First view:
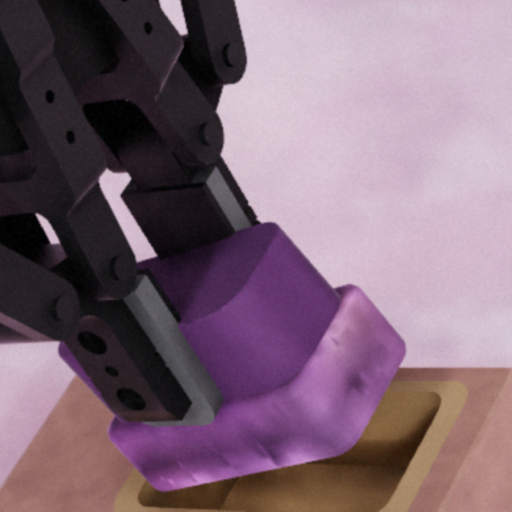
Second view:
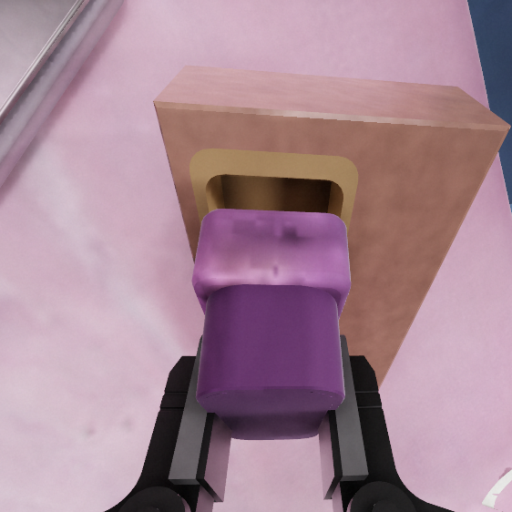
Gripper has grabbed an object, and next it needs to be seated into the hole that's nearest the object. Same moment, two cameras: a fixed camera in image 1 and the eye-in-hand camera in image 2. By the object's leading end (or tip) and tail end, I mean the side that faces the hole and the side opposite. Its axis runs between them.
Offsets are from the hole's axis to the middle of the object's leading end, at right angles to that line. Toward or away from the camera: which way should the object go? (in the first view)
Away from the camera
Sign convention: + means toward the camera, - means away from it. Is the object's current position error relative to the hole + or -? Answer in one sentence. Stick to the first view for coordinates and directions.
The error is +.
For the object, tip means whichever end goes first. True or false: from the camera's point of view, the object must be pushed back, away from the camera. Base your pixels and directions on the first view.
True
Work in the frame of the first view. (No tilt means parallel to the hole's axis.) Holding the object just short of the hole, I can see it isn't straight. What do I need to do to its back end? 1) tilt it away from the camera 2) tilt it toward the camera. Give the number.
2
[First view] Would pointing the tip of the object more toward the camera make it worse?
Yes
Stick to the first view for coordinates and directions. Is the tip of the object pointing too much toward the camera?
Yes
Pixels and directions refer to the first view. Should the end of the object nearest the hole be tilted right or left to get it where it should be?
left
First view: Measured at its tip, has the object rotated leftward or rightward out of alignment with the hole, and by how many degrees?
Rightward, 10°
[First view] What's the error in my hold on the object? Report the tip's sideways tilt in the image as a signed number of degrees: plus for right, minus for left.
10°
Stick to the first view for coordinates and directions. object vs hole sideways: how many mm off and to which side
2 mm, right
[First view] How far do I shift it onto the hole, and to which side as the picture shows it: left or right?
2 mm to the left
